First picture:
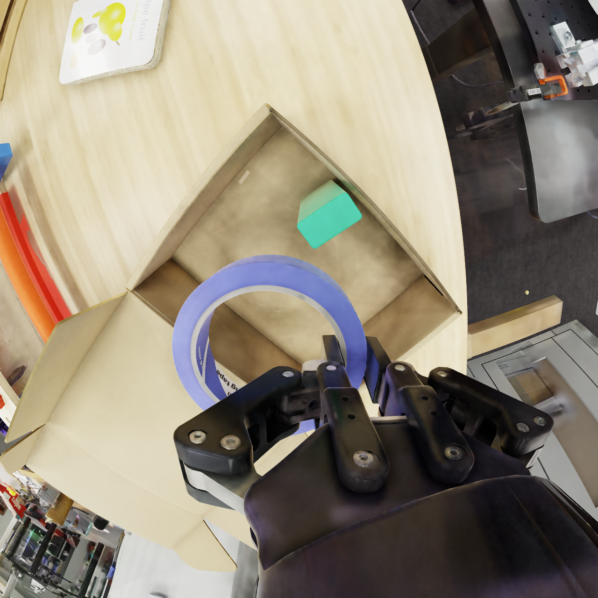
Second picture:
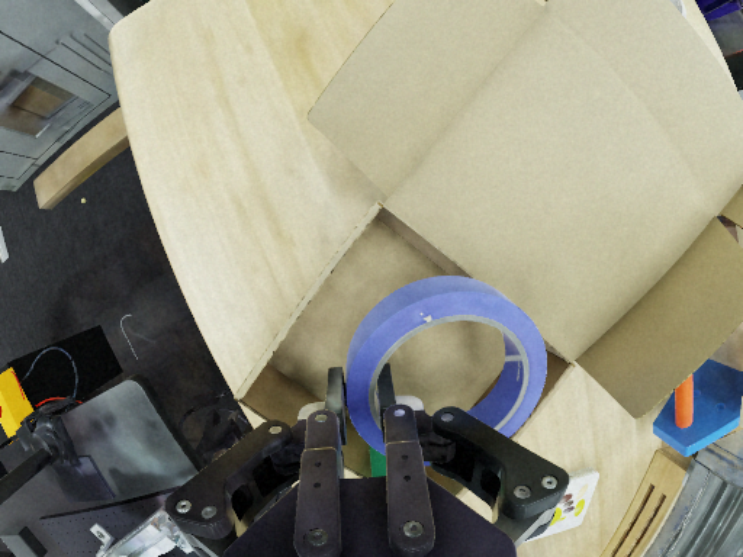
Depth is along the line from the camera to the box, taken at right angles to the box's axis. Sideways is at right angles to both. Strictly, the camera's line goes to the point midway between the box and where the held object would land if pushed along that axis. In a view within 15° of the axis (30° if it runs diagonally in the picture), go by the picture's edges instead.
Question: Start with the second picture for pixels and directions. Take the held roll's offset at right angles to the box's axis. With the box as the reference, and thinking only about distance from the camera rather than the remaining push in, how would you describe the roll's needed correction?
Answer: Further from the camera

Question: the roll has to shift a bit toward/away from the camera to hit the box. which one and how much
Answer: away, 13.5 mm

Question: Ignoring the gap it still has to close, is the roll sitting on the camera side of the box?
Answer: Yes

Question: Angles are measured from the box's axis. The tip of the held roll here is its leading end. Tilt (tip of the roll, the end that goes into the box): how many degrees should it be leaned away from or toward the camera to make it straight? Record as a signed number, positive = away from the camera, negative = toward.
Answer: 8°

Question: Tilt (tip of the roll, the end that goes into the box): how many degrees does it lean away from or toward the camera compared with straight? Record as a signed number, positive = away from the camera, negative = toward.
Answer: -8°

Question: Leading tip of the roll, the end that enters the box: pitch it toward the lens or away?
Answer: Away

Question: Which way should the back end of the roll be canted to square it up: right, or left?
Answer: It should be canted right.

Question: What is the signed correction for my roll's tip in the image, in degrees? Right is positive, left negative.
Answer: -5°

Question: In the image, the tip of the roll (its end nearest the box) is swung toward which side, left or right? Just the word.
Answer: right

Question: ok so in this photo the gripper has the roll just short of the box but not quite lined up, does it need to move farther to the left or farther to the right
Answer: farther to the left
